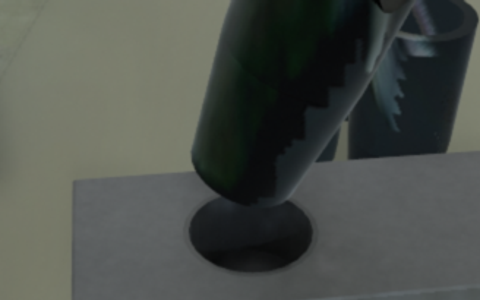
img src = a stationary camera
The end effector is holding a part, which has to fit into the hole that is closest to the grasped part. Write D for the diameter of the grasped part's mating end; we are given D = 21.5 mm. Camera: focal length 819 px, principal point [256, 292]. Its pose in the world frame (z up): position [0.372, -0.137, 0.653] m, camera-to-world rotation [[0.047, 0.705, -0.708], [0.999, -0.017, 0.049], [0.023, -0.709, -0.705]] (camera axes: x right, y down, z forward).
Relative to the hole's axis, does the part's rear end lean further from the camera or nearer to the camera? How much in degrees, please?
6° nearer

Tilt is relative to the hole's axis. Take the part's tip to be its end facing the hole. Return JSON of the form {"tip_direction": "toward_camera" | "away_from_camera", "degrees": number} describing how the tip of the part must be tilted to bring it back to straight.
{"tip_direction": "toward_camera", "degrees": 6}

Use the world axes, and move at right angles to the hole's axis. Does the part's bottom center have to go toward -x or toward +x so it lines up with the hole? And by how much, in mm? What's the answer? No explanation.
1.4 mm +x

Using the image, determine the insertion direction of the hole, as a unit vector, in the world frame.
[0.00, 0.00, -1.00]

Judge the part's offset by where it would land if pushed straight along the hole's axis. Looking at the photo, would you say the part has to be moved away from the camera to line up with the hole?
No

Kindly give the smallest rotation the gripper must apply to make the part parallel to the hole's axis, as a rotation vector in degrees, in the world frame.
[18, -6, 0]

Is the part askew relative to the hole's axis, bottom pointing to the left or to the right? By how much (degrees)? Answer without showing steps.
18° left

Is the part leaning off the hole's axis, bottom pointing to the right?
No
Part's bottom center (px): [244, 166]
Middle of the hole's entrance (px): [250, 230]
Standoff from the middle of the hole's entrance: 13.0 mm
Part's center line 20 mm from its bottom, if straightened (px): [245, 58]
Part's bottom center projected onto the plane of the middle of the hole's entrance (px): [243, 225]
